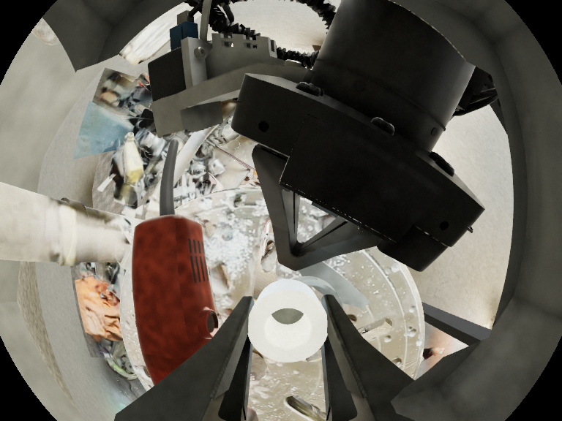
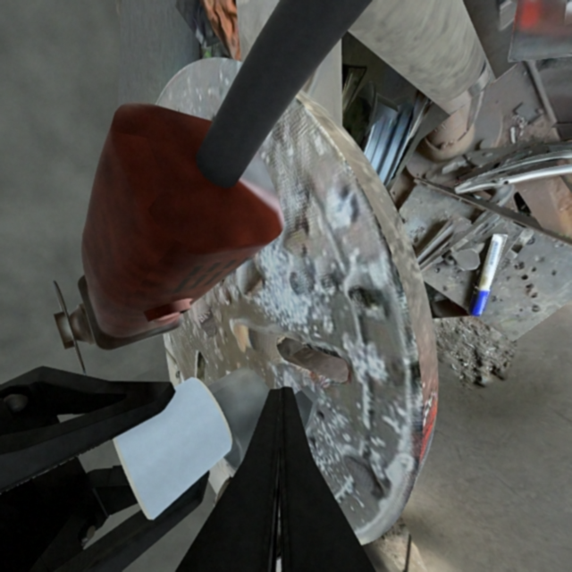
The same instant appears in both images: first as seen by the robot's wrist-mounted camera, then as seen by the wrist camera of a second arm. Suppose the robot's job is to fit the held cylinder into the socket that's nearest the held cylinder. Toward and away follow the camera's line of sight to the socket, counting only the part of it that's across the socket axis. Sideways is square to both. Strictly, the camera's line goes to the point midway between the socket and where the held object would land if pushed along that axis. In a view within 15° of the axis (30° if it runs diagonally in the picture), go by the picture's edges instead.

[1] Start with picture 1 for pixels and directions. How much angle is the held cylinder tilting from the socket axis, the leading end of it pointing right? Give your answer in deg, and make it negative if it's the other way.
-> -3
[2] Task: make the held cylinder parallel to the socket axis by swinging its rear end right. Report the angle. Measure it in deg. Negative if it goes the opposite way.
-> -3
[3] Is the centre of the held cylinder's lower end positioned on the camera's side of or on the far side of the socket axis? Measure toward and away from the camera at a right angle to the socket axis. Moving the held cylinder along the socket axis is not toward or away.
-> Camera's side
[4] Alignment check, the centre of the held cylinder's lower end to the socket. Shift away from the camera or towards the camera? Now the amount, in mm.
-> Away, 4.3 mm
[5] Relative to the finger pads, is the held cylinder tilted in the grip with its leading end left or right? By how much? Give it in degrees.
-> 0 degrees
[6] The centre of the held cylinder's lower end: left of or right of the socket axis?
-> Left
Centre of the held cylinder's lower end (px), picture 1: (287, 308)
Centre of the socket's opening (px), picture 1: (309, 314)
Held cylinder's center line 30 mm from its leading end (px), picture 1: (287, 327)
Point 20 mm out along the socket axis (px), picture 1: (310, 327)
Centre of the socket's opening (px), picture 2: (219, 429)
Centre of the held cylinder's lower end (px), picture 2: (211, 410)
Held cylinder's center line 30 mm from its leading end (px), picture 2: (136, 466)
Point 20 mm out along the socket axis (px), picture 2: (174, 462)
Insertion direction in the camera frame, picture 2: [0.72, -0.26, 0.64]
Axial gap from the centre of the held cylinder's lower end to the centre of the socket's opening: 1.6 mm
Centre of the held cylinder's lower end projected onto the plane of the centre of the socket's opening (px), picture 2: (215, 408)
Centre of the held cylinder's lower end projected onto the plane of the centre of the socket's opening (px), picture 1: (287, 307)
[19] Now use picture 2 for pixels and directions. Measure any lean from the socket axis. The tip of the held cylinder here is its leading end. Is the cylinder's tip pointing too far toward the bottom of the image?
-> No
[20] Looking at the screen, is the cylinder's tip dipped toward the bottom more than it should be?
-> No
